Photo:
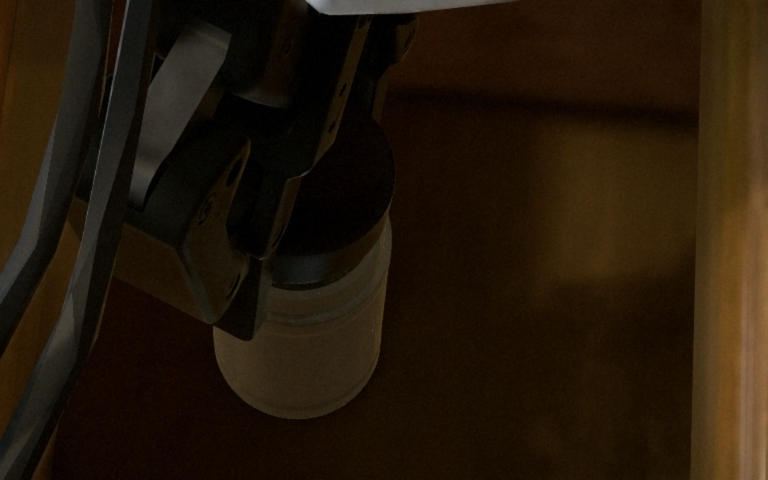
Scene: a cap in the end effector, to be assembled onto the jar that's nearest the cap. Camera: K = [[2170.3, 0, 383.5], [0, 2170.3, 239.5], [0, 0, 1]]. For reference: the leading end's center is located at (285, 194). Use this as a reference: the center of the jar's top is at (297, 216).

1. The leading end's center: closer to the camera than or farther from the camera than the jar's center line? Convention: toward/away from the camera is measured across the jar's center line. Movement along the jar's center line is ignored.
farther
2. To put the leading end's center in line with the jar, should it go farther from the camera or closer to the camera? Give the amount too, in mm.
1 mm closer
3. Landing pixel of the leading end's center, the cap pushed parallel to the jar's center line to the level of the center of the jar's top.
(286, 211)
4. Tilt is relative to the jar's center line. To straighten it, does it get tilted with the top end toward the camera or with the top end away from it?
Top toward
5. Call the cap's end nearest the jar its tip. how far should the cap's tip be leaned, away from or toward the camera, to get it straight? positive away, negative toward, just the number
+11°
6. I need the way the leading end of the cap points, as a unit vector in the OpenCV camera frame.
[-0.14, 0.52, 0.84]
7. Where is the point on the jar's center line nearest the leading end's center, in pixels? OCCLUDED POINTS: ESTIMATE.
(297, 199)
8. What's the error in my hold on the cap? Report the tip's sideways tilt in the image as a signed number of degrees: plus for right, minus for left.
-7°
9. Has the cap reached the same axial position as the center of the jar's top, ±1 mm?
no
